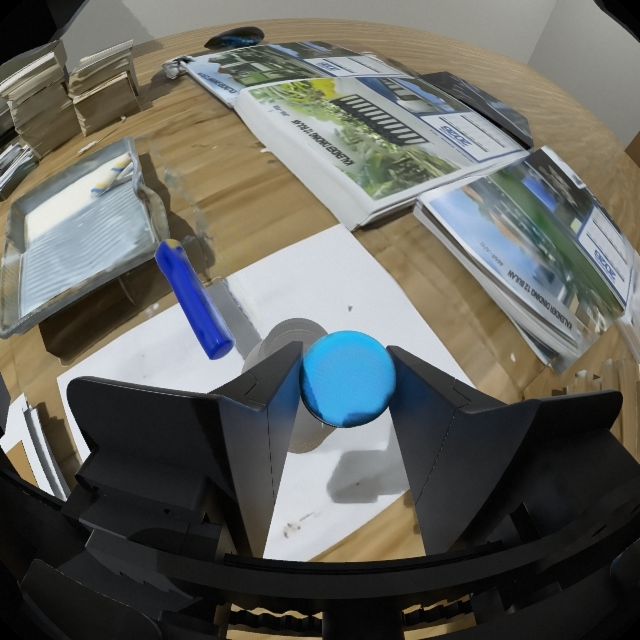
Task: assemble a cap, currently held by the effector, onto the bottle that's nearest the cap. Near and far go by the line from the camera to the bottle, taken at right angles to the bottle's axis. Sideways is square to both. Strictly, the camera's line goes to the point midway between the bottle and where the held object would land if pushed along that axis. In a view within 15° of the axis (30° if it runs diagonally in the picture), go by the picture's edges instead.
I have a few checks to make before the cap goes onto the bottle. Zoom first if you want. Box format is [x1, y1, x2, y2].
[210, 280, 460, 530]
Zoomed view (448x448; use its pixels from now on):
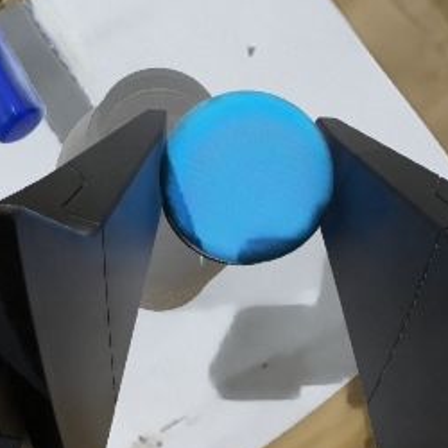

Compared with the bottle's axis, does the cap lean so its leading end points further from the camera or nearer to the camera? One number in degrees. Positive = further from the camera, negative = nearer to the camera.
+6

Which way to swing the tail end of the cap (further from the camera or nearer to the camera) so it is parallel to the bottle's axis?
further

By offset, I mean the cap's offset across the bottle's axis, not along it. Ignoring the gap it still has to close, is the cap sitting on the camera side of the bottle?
Yes

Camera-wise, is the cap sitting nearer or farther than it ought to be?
nearer

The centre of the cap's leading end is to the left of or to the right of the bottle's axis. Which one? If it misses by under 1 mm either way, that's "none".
right

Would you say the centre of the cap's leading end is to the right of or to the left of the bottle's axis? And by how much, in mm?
20 mm right

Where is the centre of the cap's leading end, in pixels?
[239, 186]

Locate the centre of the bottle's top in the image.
[159, 123]

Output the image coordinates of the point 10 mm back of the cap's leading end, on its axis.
[246, 178]

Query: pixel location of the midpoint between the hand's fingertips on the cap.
[230, 137]

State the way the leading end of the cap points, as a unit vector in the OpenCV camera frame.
[-0.05, 0.34, 0.94]

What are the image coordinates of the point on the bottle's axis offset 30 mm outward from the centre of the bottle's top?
[166, 61]

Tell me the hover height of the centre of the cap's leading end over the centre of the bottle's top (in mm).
3

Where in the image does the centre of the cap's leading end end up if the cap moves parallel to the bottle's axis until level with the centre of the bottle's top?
[236, 189]

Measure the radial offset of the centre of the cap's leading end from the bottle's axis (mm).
21
